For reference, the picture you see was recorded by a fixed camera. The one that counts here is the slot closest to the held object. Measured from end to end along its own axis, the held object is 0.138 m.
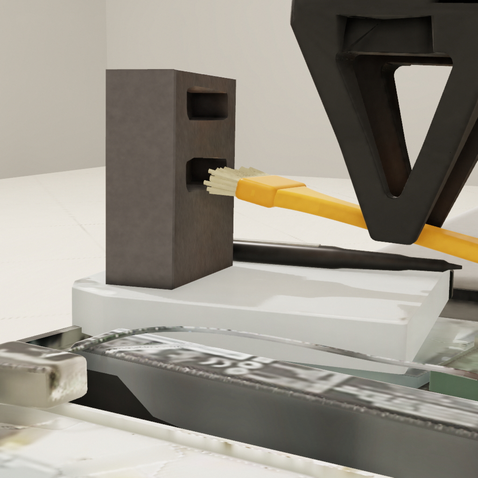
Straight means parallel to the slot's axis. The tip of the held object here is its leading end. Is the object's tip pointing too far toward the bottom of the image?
No
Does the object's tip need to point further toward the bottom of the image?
Yes
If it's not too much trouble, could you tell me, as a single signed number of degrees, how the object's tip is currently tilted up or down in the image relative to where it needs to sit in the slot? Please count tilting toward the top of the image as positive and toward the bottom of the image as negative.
+12°
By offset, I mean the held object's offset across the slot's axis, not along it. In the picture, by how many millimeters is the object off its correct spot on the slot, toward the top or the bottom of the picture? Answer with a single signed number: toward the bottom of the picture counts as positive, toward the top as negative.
+1 mm
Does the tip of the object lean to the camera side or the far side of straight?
It leans to the far side, by 5°.
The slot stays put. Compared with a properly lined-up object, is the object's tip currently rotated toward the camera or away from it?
The tip is rotated 5° away from the camera.
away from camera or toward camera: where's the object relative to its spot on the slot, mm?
away from camera, 2 mm
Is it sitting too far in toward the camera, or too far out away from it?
Too far out away from it
